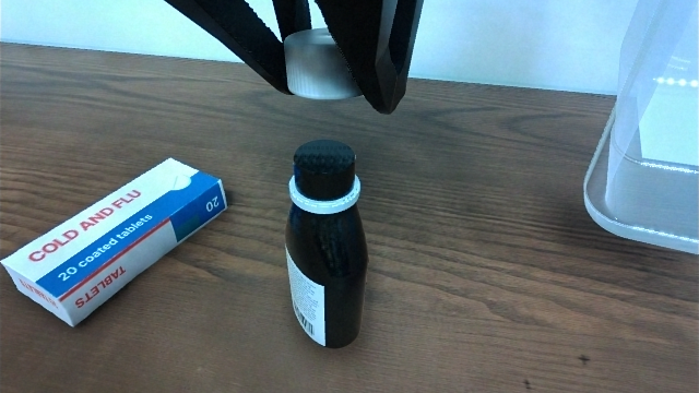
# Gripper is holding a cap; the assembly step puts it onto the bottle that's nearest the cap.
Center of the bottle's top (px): (324, 155)
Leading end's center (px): (333, 84)
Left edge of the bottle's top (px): (292, 155)
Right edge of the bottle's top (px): (356, 155)
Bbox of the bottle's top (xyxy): [292, 138, 356, 173]
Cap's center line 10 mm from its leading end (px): (332, 53)
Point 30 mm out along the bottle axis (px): (323, 82)
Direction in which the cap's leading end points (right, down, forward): [0.03, 0.83, 0.55]
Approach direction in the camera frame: [-0.03, 0.77, 0.64]
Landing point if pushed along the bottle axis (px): (333, 162)

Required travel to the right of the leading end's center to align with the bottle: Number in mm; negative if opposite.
-3.4

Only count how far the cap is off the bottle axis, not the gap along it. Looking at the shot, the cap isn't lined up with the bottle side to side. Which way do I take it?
Left

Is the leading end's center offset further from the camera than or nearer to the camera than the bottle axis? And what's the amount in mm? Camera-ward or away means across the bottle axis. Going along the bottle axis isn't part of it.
4.9 mm nearer

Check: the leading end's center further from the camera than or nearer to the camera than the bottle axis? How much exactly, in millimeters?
4.9 mm nearer

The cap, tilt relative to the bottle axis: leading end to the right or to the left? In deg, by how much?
3° right

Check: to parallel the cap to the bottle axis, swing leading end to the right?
No

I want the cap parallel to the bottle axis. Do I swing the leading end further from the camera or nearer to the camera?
Further

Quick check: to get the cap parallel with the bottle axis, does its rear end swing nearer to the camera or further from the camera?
Nearer
